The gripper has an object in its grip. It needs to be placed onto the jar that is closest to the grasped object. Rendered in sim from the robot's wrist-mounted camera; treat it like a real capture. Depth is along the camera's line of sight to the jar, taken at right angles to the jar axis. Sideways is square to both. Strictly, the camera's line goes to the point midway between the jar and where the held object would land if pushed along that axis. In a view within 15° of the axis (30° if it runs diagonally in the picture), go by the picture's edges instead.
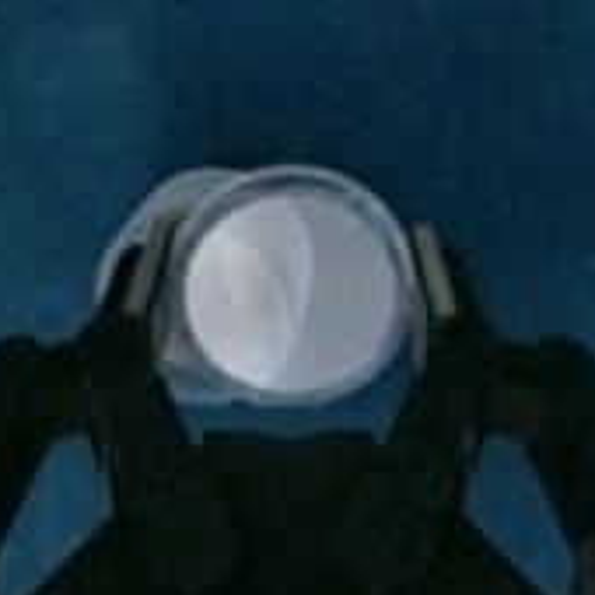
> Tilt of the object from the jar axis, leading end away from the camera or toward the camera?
away

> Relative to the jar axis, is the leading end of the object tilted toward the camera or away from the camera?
away

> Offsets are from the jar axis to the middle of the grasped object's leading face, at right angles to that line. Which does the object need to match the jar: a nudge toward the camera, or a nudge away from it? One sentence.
It needs a nudge away from the camera.

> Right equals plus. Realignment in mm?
-21 mm

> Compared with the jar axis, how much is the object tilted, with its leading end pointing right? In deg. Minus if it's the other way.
-7

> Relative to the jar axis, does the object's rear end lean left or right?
right
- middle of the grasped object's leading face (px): x=290, y=280
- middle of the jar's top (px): x=190, y=319
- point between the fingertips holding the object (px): x=290, y=256
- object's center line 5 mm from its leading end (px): x=290, y=291
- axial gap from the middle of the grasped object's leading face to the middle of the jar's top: 10 mm
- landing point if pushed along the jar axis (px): x=296, y=260
